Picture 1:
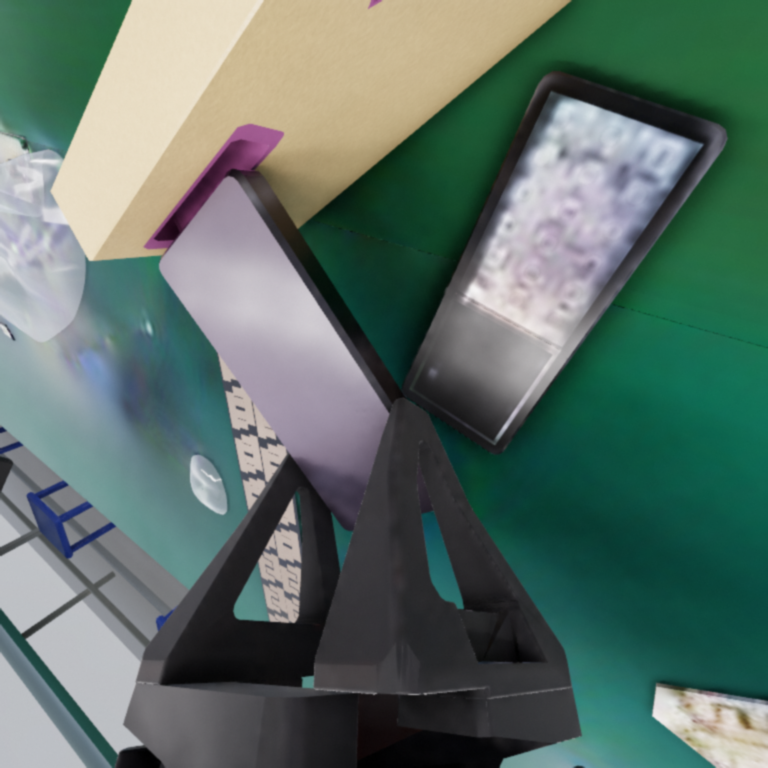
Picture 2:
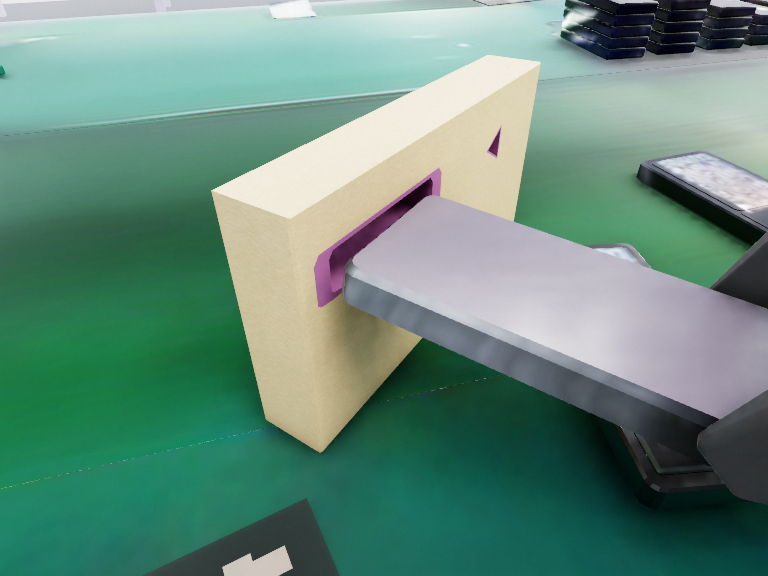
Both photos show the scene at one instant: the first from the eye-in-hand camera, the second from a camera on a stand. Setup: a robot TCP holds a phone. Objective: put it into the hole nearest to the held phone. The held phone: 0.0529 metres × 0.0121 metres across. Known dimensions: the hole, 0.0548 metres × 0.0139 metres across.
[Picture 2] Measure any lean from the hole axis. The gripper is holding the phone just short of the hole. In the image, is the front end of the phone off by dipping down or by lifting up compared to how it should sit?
up
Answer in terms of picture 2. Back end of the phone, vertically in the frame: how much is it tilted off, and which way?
2.0°, down
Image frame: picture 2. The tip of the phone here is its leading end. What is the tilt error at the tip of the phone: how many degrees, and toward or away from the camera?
7.2° toward the camera
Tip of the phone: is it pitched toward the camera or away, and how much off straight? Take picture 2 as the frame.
Toward, 7.2°
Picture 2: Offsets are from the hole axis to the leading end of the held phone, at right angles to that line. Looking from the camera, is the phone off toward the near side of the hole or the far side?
Near side
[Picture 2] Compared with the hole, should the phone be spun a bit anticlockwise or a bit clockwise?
anticlockwise
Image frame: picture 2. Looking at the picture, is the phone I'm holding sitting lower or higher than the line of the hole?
lower
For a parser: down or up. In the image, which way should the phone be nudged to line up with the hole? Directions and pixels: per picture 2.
up
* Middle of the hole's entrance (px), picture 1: (206, 197)
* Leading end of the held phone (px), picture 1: (200, 217)
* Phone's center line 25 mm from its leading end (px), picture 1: (245, 283)
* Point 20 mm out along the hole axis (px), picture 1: (236, 255)
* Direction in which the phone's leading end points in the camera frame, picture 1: [-0.54, -0.83, -0.15]
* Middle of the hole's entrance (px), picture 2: (387, 230)
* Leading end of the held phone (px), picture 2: (386, 239)
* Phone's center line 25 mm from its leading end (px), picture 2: (466, 270)
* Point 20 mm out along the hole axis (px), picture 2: (446, 250)
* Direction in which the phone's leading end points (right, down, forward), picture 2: [-0.87, -0.37, 0.33]
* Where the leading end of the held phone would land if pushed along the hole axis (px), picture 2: (376, 235)
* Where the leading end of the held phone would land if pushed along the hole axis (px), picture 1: (195, 207)
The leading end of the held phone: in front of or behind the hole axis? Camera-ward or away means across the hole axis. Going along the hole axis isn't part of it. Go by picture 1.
Behind
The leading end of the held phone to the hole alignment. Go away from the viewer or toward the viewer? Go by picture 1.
Toward
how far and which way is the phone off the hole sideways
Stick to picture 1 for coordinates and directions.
5 mm left
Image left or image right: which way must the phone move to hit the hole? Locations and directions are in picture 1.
Image right
